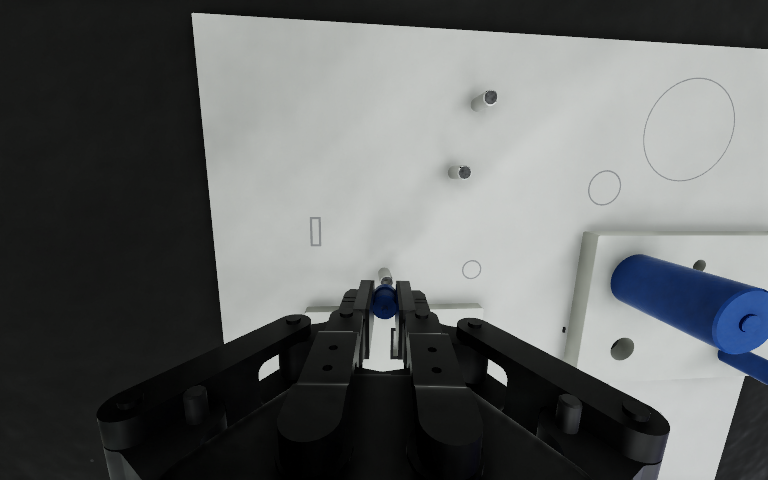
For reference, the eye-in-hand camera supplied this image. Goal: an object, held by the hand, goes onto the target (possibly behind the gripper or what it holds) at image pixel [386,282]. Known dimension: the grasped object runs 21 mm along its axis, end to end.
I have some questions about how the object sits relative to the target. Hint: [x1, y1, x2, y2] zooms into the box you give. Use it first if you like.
[340, 240, 440, 340]
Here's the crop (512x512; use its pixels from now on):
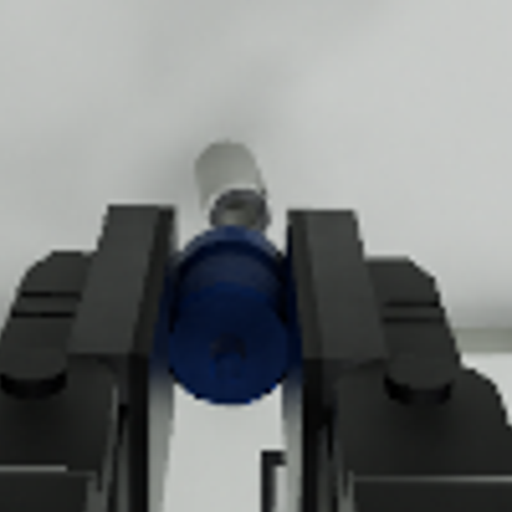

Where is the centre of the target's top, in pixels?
(239, 217)

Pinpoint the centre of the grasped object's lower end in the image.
(230, 281)

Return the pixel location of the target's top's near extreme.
(230, 184)

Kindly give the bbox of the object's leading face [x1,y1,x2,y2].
[170, 223, 291, 337]

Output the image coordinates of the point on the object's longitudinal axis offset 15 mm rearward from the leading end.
(228, 343)

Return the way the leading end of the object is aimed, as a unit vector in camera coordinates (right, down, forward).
[0.01, -0.22, 0.98]

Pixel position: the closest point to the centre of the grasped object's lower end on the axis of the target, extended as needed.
(257, 278)

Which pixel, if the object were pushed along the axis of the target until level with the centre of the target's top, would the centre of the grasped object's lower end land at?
(215, 219)

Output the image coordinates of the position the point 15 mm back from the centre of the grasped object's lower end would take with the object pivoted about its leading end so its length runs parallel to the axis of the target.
(246, 342)

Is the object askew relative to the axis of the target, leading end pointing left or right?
right

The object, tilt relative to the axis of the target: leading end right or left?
right

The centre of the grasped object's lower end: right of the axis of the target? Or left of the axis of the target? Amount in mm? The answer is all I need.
3 mm left
